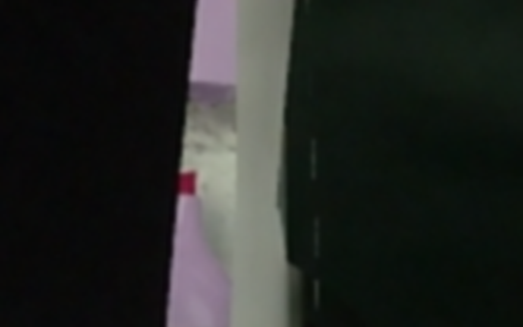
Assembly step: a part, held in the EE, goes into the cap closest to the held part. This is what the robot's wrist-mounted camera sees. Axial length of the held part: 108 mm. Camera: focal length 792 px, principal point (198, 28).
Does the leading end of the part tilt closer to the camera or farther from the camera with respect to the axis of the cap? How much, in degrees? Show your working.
If it were straight, the part would be seen about 80° from end-on
It's seen about 77° from end-on
Its rear end leans 80 - 77 = 3° closer to the camera, so its leading end points farther from the camera
=> 3 degrees farther

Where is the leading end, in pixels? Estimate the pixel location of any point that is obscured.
(187, 169)

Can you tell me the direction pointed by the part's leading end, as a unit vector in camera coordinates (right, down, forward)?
[0.07, -0.91, 0.40]

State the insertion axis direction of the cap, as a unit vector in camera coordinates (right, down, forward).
[0.07, -0.93, 0.35]

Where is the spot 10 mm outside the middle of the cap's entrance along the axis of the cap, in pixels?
(209, 137)

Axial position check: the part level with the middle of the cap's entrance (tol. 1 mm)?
No

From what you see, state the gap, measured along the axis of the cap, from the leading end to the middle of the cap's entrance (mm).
17.5

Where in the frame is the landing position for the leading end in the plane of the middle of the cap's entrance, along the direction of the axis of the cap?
(193, 88)

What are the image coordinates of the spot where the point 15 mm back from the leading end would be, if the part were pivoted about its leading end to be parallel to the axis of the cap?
(181, 244)

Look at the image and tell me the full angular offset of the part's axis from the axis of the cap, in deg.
3
